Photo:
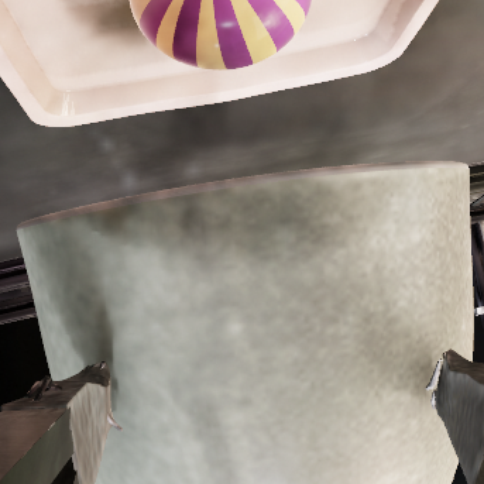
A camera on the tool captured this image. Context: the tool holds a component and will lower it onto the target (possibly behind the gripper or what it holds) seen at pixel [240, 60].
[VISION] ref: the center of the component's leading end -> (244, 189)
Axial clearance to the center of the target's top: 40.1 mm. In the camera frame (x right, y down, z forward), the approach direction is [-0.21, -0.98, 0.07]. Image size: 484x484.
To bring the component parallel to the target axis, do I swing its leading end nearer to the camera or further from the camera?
Further
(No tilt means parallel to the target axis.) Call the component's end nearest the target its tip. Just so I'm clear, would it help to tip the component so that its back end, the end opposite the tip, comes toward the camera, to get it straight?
Yes
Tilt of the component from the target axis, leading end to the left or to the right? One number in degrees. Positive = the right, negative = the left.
+6
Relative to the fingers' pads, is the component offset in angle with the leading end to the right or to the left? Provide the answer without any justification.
Left
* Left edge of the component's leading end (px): (30, 221)
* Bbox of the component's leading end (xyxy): [18, 158, 466, 221]
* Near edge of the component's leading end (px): (227, 175)
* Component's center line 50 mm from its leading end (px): (266, 365)
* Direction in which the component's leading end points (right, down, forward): [-0.13, -0.98, -0.14]
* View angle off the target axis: 65 degrees
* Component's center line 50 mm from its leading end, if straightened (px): (283, 366)
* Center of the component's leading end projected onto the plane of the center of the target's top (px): (214, 61)
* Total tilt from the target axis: 13 degrees
